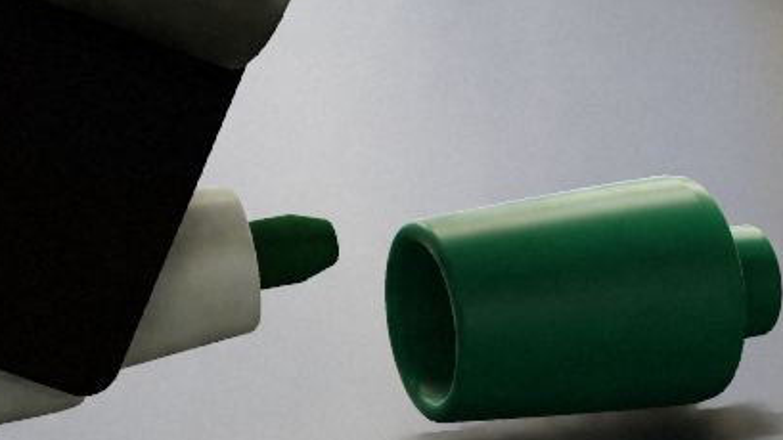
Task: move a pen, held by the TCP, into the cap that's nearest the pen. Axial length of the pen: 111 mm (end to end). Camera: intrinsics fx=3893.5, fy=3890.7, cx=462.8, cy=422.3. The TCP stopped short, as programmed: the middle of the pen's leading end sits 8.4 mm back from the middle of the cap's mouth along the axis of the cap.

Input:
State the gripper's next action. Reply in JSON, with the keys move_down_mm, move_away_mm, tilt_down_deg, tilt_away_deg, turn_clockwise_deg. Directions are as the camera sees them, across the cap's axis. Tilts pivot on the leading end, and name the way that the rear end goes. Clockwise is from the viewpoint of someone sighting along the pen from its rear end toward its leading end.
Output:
{"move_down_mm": 7.0, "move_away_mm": 6.5, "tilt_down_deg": -2, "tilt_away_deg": -7, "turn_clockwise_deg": 0}

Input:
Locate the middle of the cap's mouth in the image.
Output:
(422, 322)

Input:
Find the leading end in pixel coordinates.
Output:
(334, 240)

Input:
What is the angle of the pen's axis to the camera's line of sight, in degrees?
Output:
78

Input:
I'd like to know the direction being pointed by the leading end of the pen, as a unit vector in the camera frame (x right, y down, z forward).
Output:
[0.95, -0.19, 0.23]

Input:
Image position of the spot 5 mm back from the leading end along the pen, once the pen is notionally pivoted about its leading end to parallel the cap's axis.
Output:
(271, 249)

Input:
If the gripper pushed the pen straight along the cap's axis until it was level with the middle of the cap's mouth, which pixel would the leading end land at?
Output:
(438, 226)
